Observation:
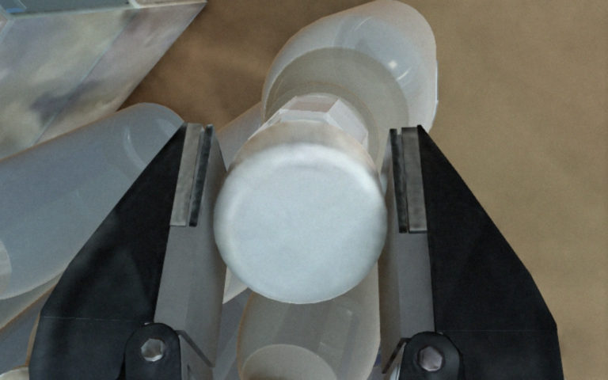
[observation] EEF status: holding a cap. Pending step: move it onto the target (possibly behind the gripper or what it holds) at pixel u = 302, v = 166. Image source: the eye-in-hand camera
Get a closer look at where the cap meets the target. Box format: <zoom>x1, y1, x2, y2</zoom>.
<zoom>220, 80, 440, 300</zoom>
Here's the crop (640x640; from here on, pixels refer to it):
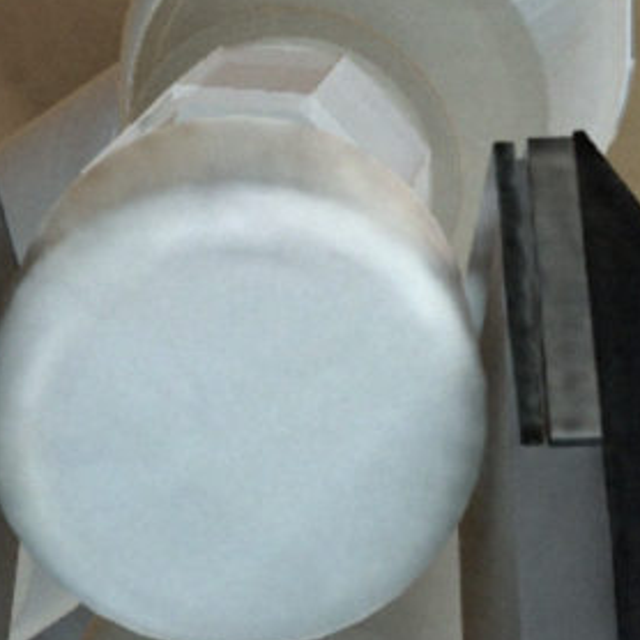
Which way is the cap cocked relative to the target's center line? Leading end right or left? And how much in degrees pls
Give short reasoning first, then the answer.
Leading end at (240, 334)
10 mm back along its center line: (234, 390)
If it were straight, that would be at (205, 391)
The difference has a component of 28.9 px right
At about 14.91 px/mm, that's 28.9 / 14.91 = 1.9 mm
Its rear end leans asin(1.9 / 10) = 11° that way, so its leading end points left
Answer: left, 11°
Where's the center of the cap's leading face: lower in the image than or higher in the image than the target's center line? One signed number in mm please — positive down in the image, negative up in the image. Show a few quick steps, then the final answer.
Leading end at (240, 334), target at (239, 251)
Gap along the axis ≈ 8.9 mm
Pushed straight on, it lands at (267, 292)
Its miss has a component of 38.4 px down in the image
Scale that way ≈ 12.31 px/mm
Offset = 38.4 / 12.31 = 3.1 mm
Answer: +3.1
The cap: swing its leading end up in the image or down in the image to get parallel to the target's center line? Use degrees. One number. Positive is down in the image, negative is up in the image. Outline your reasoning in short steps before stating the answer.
Leading end at (240, 334)
10 mm back along its center line: (234, 390)
If it were straight, that would be at (205, 391)
The difference has a component of 2.8 px up in the image
At about 13.94 px/mm, that's 2.8 / 13.94 = 0.2 mm
Its rear end leans asin(0.2 / 10) = 1° that way, so its leading end points down in the image
Answer: -1
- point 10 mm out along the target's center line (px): (206, 297)
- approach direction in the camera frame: [0.23, -0.36, 0.90]
